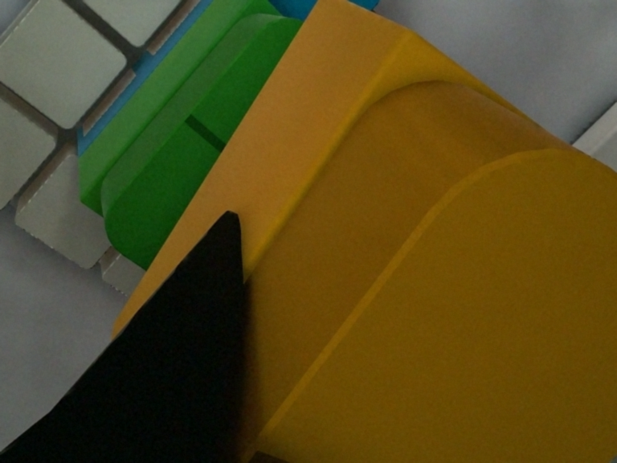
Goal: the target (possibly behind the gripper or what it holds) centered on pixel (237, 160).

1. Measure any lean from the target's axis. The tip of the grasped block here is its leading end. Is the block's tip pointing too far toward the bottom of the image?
No

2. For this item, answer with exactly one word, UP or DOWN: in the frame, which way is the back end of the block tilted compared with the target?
DOWN

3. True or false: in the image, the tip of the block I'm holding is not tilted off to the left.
True

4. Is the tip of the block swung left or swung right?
It's swung right.

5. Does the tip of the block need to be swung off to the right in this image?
No.

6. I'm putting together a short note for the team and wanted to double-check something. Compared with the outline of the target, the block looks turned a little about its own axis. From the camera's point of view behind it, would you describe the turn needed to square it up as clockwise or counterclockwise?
Clockwise

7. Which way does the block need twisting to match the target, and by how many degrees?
Clockwise, 11°

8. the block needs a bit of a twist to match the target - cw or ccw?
cw

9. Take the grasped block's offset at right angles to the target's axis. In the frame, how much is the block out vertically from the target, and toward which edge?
0.9 mm, toward the bottom edge
